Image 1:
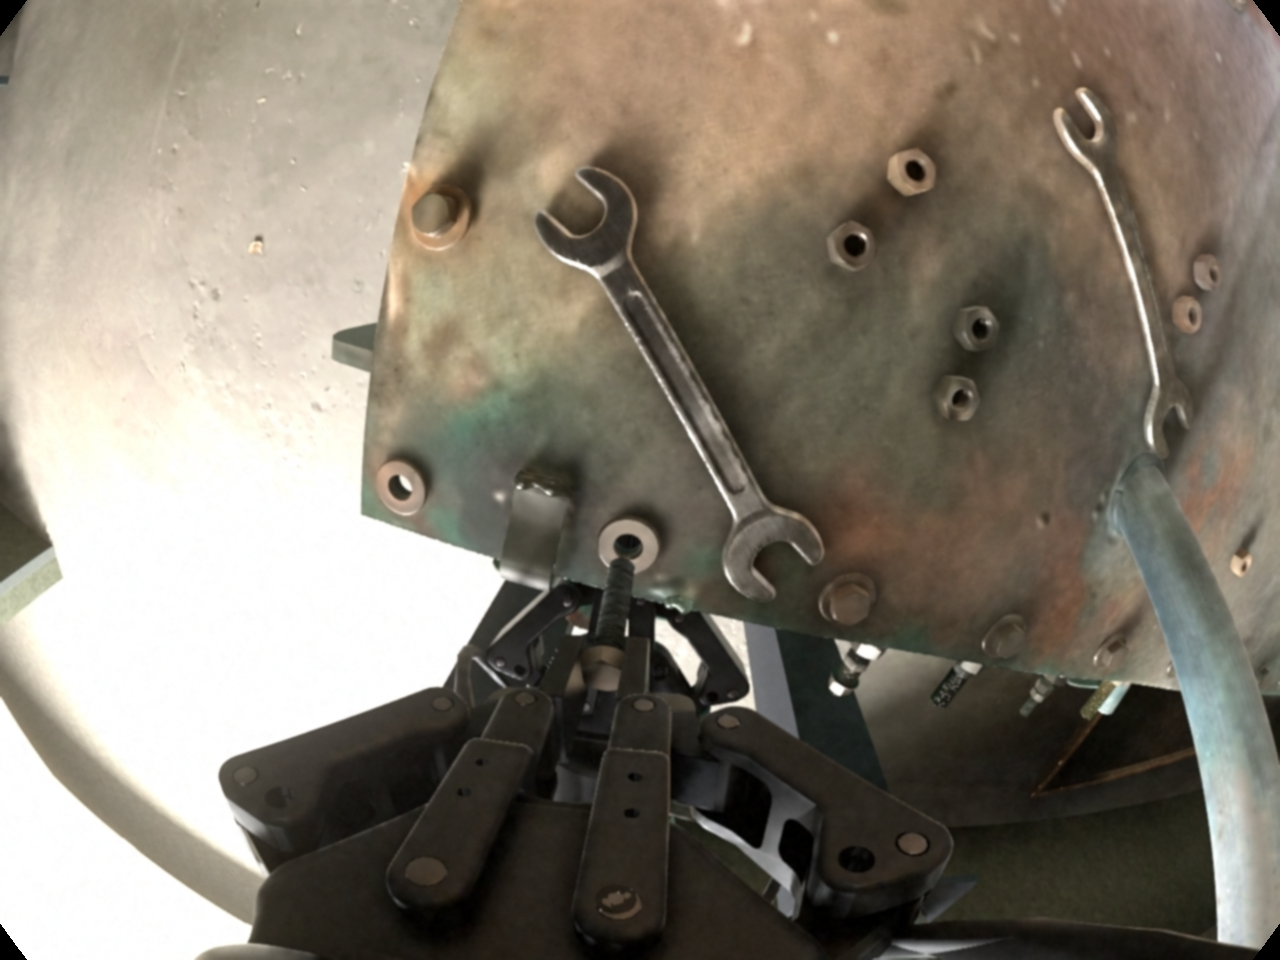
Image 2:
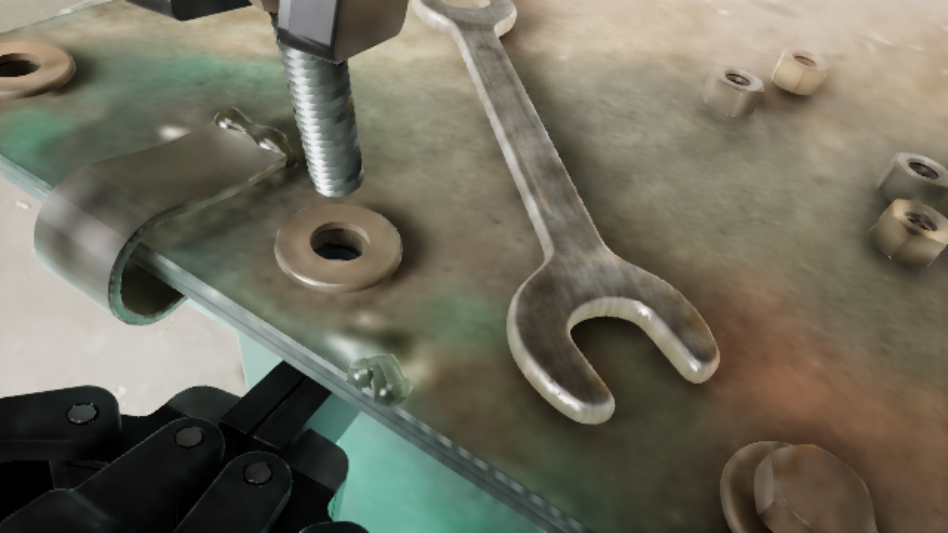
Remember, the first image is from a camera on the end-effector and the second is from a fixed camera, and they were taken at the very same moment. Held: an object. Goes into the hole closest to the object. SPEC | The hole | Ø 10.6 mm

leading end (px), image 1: [622, 565]
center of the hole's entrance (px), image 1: [628, 547]
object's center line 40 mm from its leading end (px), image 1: [606, 660]
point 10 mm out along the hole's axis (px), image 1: [625, 559]
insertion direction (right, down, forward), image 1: [0.08, -0.33, 0.94]
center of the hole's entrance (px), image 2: [339, 241]
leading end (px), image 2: [338, 179]
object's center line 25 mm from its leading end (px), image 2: [316, 69]
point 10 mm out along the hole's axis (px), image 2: [340, 200]
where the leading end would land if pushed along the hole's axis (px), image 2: [337, 240]
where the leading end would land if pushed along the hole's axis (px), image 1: [626, 547]

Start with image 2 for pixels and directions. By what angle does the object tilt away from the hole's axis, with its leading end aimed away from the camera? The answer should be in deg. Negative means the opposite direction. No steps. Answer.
14

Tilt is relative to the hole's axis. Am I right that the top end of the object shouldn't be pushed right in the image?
No

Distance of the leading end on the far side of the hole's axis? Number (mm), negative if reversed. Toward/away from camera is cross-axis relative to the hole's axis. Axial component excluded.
0

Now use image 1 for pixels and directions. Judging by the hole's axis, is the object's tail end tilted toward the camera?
no

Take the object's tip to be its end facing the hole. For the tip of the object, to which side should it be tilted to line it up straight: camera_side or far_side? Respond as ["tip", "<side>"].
["tip", "far_side"]
